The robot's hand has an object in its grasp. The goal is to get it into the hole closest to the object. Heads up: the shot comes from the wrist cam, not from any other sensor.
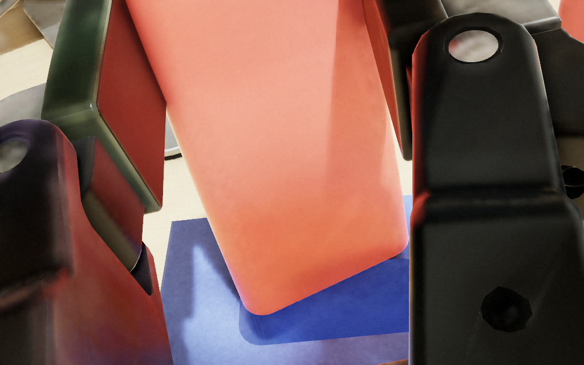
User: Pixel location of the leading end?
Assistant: [320, 257]
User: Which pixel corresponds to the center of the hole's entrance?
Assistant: [333, 300]
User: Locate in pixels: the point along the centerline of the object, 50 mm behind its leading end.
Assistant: [274, 97]
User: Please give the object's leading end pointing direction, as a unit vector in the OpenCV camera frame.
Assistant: [0.21, 0.69, 0.70]
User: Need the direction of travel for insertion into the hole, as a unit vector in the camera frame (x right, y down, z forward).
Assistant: [0.14, 0.71, 0.69]
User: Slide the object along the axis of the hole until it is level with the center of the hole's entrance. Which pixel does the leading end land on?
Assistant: [322, 266]
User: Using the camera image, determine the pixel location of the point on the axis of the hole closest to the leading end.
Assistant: [332, 291]
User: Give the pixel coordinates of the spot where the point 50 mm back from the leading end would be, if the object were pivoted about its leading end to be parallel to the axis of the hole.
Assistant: [291, 91]
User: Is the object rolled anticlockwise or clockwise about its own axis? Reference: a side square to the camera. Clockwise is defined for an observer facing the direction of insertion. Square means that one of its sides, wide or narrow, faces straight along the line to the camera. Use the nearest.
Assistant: Anticlockwise
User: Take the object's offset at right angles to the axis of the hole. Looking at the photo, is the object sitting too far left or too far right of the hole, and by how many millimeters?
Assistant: Too far left, 1.4 mm
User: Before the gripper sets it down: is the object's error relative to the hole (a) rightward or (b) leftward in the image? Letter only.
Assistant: b
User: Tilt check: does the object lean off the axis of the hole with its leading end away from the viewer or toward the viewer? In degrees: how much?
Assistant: Away, 1 deg
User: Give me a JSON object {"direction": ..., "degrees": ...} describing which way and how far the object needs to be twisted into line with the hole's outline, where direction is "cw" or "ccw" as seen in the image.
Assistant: {"direction": "cw", "degrees": 21}
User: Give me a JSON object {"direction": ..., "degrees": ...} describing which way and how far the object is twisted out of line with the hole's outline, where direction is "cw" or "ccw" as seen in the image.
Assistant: {"direction": "ccw", "degrees": 21}
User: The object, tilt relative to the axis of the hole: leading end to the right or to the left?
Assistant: Right
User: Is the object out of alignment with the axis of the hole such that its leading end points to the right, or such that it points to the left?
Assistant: Right
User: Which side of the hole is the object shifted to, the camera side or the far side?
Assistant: The far side, 10.5 mm.
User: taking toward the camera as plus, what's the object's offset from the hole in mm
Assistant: -10.5 mm
